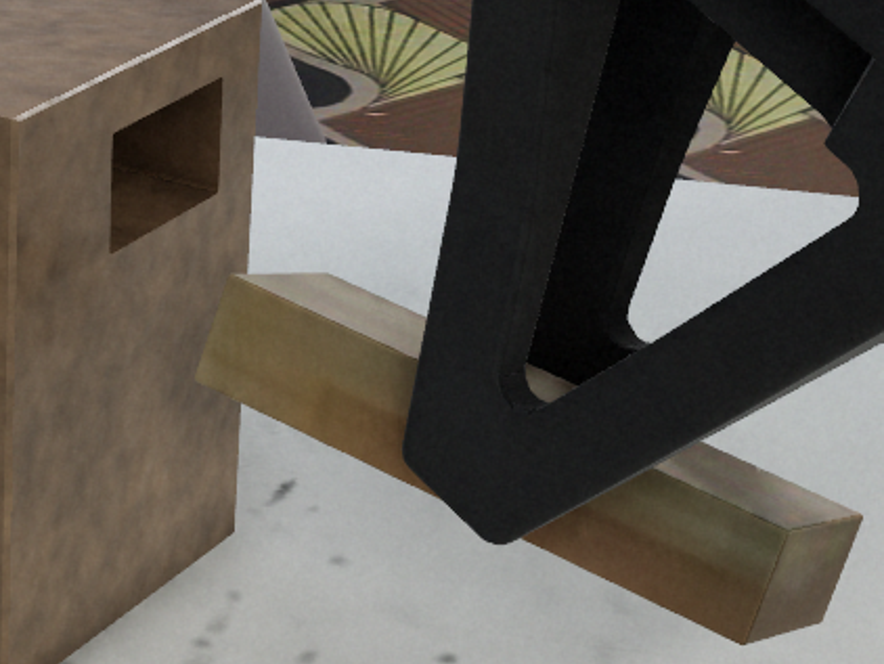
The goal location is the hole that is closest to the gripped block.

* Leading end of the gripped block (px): [260, 324]
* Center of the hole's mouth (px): [167, 164]
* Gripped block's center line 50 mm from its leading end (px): [658, 508]
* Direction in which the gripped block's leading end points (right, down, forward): [-0.78, -0.39, 0.49]
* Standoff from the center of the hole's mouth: 16 mm
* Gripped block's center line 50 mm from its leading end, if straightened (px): [687, 436]
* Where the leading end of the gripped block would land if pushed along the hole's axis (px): [132, 291]
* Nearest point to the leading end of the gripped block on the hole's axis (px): [296, 194]
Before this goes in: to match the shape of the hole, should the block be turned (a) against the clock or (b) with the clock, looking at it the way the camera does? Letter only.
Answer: a
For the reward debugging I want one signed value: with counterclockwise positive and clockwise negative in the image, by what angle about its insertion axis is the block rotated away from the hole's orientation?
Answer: -17°
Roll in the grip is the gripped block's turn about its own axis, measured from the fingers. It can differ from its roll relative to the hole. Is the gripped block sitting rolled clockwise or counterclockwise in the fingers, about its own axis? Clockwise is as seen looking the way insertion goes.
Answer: Clockwise
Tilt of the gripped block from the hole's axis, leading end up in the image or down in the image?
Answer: Up
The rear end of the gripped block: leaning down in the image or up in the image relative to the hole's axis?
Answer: Down
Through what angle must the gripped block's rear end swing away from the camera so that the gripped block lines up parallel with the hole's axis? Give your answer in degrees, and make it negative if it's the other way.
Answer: 2
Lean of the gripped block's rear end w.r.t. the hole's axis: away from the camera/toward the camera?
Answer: Toward
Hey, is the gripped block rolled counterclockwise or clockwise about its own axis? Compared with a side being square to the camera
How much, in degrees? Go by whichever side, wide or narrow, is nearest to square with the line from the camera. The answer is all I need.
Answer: Counterclockwise, 13°
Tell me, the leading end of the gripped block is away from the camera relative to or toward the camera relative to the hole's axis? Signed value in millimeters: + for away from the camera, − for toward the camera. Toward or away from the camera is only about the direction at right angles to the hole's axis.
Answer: -1
